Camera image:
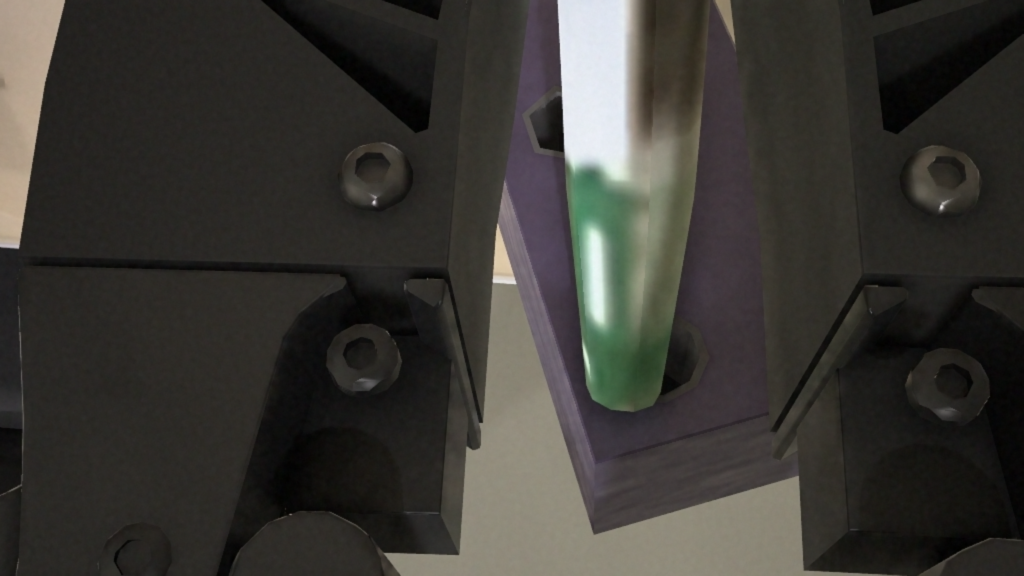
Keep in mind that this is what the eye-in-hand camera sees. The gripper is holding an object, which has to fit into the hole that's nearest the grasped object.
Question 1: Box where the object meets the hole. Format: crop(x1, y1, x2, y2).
crop(400, 90, 800, 490)
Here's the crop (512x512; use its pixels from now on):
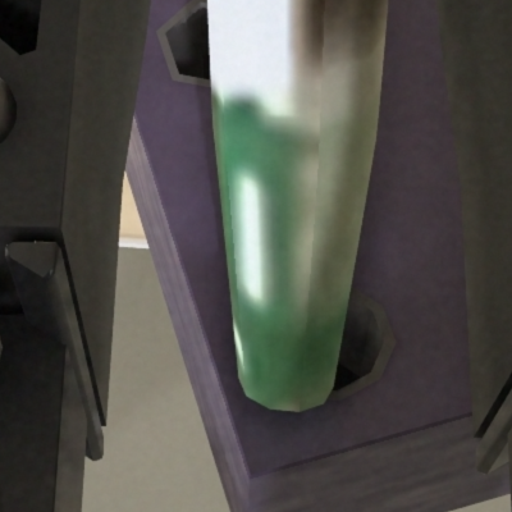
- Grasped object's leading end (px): [286, 386]
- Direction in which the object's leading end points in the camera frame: [0.05, 0.76, 0.65]
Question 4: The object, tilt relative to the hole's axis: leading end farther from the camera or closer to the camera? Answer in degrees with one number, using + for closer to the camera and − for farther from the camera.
24
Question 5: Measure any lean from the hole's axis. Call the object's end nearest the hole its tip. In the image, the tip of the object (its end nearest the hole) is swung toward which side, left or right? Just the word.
right
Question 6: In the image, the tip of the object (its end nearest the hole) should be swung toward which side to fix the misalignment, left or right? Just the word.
left
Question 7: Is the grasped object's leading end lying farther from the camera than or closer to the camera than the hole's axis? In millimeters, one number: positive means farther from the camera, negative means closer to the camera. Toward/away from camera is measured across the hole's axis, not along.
-6.3
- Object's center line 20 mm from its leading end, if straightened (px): [292, 305]
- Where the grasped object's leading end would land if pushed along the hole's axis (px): [285, 395]
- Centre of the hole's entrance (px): [320, 339]
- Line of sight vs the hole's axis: 22°
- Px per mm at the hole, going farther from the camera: 9.2
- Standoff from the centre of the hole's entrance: 2.5 mm
